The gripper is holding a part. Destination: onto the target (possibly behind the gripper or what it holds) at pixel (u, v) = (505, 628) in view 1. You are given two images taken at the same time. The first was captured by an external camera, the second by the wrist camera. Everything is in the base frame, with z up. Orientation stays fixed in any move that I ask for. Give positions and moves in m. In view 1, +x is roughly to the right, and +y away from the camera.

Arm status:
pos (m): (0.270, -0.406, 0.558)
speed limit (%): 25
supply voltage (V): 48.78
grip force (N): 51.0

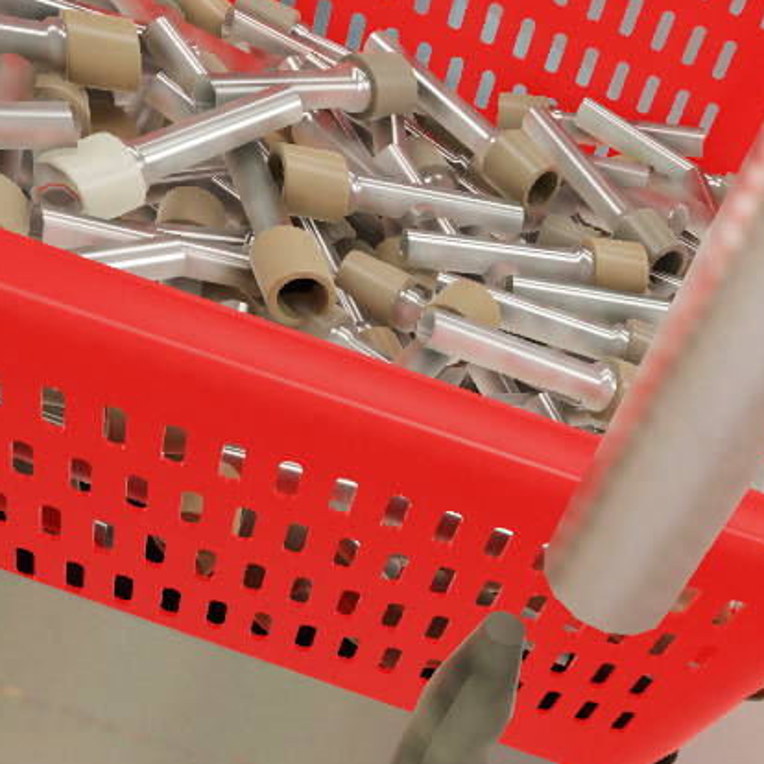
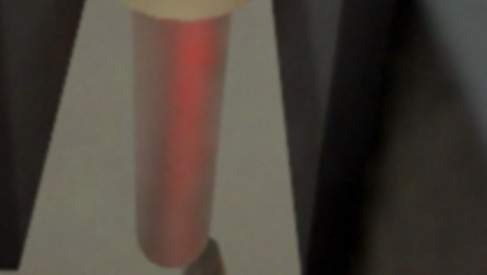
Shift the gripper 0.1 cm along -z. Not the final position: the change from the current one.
(0.000, 0.000, -0.001)
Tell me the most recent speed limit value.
25%
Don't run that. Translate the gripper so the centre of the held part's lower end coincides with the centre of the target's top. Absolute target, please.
(0.264, -0.407, 0.548)
